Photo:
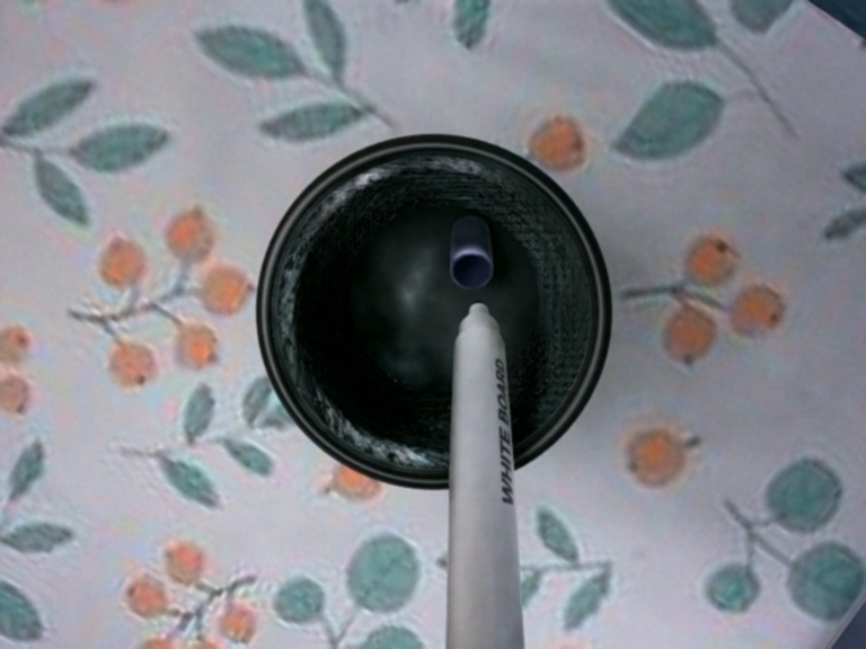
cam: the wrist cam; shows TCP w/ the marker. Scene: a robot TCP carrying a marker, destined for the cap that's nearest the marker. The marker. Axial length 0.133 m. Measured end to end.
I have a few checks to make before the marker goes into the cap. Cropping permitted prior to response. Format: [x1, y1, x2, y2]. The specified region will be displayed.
[400, 240, 530, 370]
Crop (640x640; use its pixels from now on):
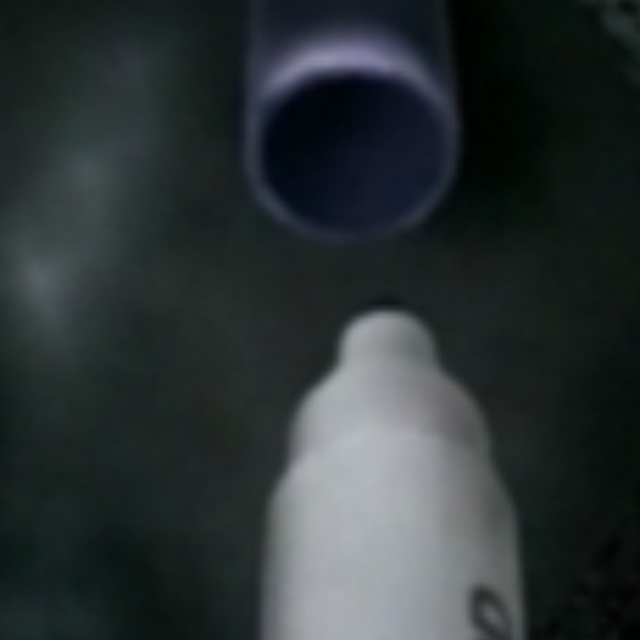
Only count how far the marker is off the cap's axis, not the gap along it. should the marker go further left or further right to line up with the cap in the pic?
further left
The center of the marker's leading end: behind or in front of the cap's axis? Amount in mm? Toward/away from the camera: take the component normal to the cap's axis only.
1.9 mm behind
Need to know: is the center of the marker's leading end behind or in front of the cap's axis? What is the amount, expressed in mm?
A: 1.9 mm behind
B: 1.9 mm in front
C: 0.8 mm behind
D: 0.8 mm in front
A
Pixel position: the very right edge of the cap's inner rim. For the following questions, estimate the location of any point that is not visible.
[445, 150]
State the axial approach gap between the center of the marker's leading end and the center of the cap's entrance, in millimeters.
16.9
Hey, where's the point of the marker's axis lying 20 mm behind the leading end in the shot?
[388, 471]
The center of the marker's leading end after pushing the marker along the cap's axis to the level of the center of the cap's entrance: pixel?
[379, 174]
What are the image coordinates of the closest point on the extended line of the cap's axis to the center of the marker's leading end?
[356, 283]
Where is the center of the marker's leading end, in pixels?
[385, 304]
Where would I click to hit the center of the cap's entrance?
[352, 154]
